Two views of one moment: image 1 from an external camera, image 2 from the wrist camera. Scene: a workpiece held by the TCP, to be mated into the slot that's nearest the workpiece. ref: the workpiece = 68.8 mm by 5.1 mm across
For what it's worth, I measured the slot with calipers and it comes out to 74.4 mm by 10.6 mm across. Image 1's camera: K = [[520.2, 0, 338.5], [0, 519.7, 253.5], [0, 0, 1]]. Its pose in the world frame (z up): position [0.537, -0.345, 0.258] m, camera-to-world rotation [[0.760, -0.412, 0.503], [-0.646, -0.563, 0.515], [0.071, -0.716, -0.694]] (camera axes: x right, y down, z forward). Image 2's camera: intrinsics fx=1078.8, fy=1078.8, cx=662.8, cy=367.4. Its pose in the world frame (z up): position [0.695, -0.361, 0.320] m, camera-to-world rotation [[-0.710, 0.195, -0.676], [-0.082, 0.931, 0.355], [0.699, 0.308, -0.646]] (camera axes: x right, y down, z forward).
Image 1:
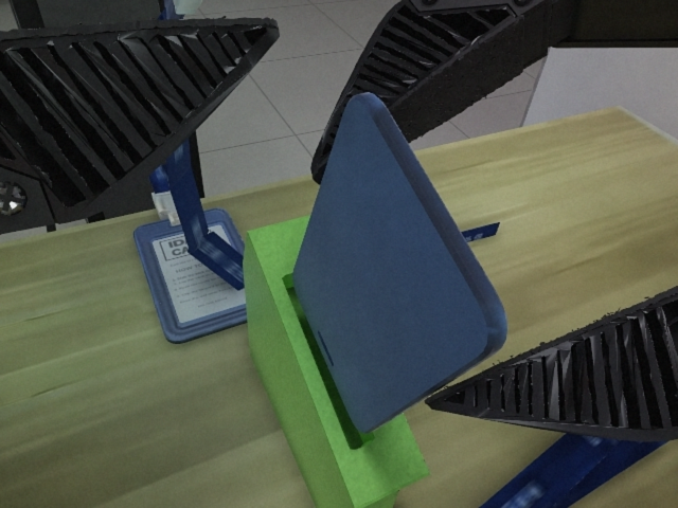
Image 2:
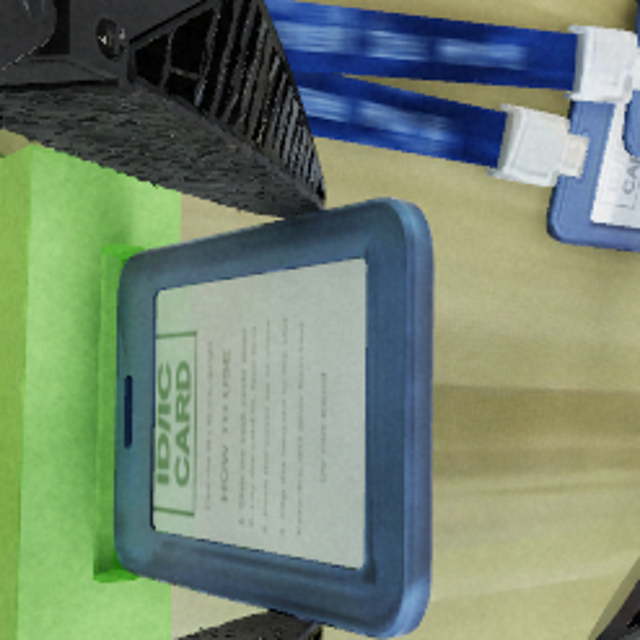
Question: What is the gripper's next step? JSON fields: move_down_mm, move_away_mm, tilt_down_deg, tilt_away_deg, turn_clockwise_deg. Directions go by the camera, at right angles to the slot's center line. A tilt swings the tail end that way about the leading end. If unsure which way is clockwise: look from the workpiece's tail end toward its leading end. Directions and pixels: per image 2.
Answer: {"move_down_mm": -0.1, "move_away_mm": 0.2, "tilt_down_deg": -1, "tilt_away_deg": 1, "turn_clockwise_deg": 1}
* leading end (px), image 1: (327, 352)
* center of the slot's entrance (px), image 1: (326, 354)
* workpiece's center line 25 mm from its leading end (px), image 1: (341, 330)
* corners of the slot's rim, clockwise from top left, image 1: (280, 276), (304, 269), (376, 440), (351, 451)
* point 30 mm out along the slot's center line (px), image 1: (342, 330)
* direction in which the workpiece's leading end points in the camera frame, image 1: [-0.21, 0.47, 0.86]
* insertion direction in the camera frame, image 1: [-0.22, 0.45, 0.87]
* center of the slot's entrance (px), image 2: (123, 411)
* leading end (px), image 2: (125, 412)
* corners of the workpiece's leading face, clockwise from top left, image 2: (115, 274), (139, 276), (135, 548), (111, 551)
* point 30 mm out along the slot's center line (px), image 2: (184, 409)
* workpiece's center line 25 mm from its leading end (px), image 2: (175, 412)
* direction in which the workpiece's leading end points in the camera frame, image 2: [-0.74, 0.02, 0.67]
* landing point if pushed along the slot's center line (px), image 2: (122, 412)
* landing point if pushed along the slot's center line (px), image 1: (326, 353)
